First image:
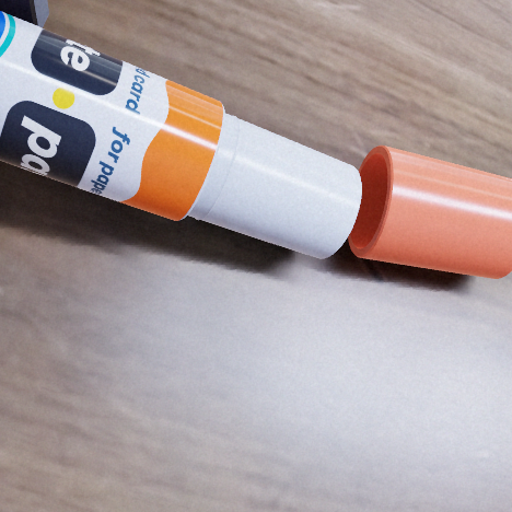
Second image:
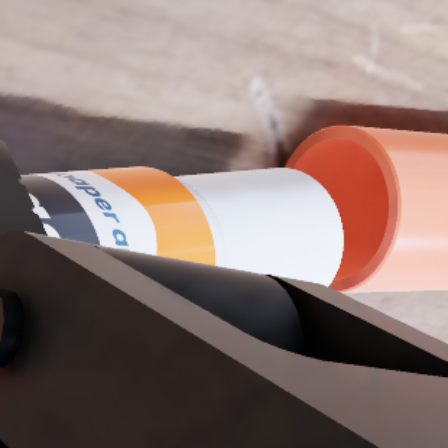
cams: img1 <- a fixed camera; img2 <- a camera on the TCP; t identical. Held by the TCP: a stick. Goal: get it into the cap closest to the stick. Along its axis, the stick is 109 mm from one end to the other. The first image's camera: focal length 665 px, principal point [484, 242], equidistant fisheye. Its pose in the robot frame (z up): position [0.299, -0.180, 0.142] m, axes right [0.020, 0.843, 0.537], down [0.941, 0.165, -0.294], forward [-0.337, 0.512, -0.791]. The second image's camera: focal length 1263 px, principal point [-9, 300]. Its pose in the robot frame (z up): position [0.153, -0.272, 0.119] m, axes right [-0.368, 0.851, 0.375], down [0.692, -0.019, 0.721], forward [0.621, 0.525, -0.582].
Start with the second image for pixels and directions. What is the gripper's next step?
Tilt the stick's tail end 5.1 deg up in the image and 11.3 deg away from the camera, pivoting on its leading end. Move the stick 4.4 mm up in the image and 2.1 mm toward the camera. Then guide it straight in.
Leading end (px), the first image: [334, 211]
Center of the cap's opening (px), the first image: [367, 200]
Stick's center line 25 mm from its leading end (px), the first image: [227, 172]
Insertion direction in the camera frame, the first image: [0.84, 0.16, 0.51]
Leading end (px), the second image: [282, 237]
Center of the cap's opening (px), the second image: [332, 209]
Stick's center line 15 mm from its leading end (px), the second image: [221, 246]
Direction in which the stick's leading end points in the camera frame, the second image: [0.73, -0.12, 0.67]
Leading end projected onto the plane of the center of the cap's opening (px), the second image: [321, 238]
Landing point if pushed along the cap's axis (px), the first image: [369, 218]
